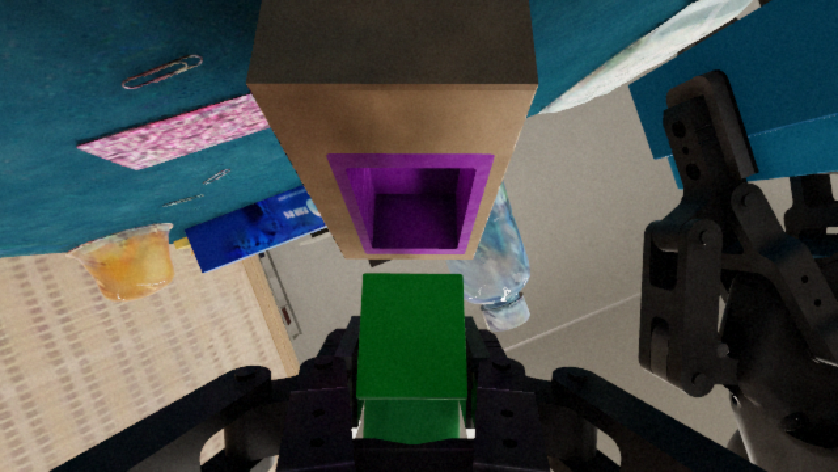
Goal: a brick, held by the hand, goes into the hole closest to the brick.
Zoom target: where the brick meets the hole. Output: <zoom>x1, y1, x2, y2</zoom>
<zoom>200, 2, 670, 472</zoom>
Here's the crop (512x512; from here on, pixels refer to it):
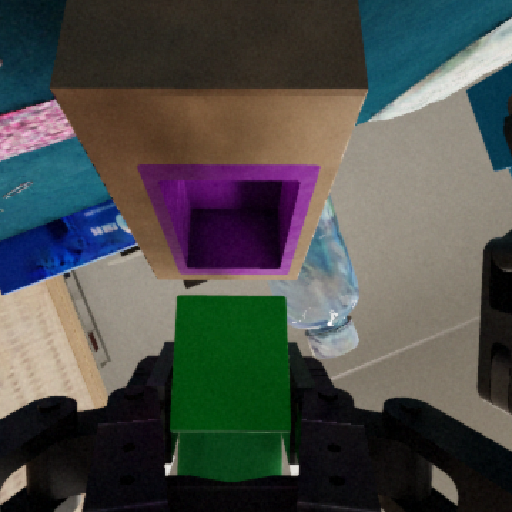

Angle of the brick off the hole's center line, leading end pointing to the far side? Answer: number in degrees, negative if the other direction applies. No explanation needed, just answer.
0

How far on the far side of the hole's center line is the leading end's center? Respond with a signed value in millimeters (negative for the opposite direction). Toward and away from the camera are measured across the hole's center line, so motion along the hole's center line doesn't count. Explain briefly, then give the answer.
Leading end at (231, 319), hole at (231, 234)
Gap along the axis ≈ 23.1 mm
Pushed straight in, it lands at (231, 256)
Its miss has a component of 22.6 px to the far side
Scale that way ≈ 1.1 px/mm
Offset = 22.6 / 1.1 = 20.5 mm
=> 20.5

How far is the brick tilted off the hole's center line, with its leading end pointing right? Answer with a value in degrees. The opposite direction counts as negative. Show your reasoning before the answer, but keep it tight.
Leading end at (231, 319)
30 mm back along its center line: (230, 412)
If it were straight, that would be at (229, 412)
The difference has a component of 0.5 px right
At about 3.13 px/mm, that's 0.5 / 3.13 = 0.2 mm
Its rear end leans asin(0.2 / 30) = 0° that way
=> 0
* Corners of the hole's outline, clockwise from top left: (157, 180), (301, 180), (279, 268), (187, 268)
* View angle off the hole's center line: 66 degrees
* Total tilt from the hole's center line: 0 degrees
